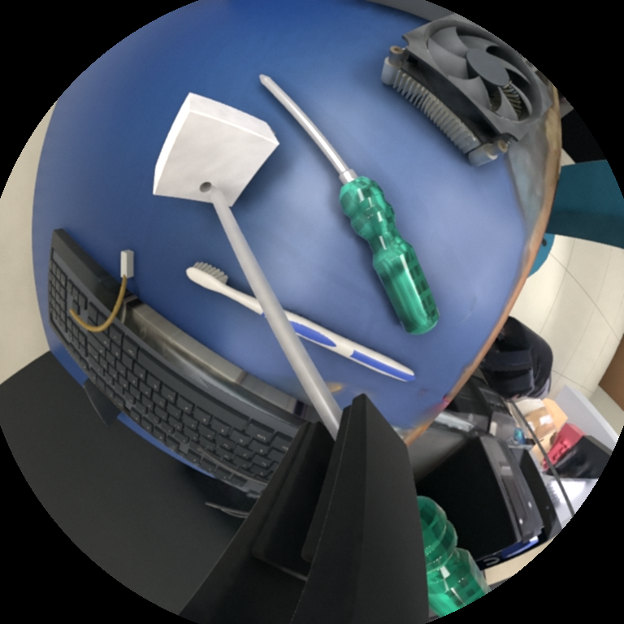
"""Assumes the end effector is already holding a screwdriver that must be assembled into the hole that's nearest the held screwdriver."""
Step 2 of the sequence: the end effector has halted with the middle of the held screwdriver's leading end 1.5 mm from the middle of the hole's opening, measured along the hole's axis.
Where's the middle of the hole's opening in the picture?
[205, 187]
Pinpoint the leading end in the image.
[212, 186]
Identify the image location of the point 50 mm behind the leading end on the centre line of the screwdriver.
[243, 247]
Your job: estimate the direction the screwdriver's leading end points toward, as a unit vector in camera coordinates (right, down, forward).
[-0.50, -0.80, 0.33]
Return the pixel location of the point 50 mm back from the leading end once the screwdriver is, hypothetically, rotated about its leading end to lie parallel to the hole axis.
[230, 265]
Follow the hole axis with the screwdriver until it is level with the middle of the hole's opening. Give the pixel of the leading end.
[212, 185]
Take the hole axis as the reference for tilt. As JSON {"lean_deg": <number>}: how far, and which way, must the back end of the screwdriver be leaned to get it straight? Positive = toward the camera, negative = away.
{"lean_deg": -10}
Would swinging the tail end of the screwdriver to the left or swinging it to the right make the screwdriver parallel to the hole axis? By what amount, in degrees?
left, 7°
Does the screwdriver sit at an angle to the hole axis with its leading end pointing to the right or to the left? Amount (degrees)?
left, 7°
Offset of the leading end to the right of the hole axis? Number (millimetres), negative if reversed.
3.4
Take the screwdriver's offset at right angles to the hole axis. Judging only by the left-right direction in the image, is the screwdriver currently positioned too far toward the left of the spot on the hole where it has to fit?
No
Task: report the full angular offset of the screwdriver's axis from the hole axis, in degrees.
12°
